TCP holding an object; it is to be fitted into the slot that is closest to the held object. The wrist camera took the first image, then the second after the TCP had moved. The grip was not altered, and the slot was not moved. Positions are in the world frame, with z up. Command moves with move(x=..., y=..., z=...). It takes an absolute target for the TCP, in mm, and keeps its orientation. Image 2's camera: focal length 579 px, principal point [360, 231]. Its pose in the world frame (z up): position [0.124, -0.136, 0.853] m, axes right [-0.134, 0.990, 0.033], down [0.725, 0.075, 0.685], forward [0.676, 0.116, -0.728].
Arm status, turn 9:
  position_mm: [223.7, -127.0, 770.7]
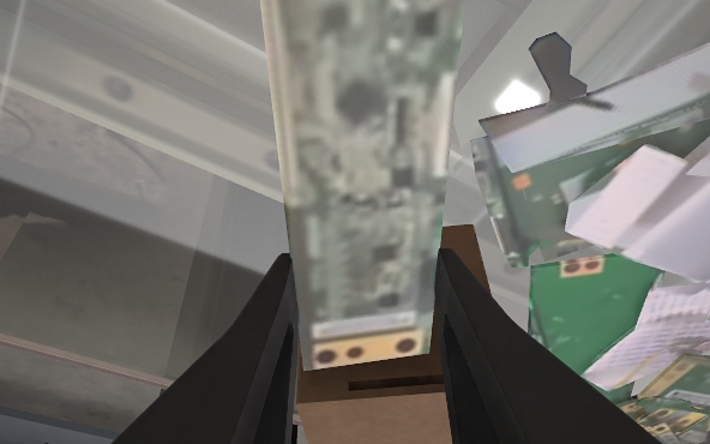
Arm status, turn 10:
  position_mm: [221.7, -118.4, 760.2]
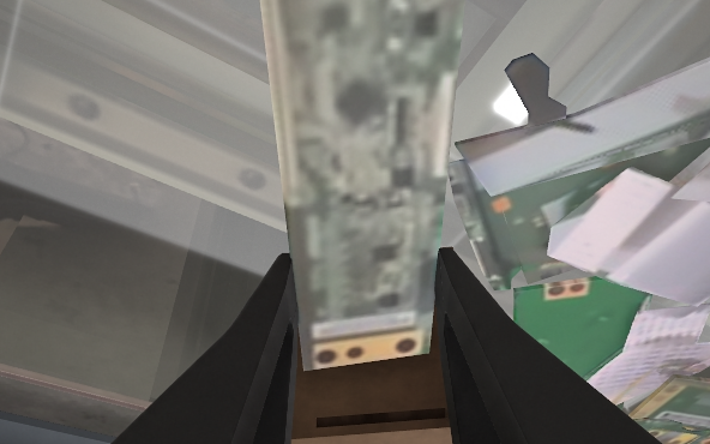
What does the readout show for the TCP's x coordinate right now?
221.7 mm
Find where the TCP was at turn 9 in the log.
[223.7, -127.0, 770.7]
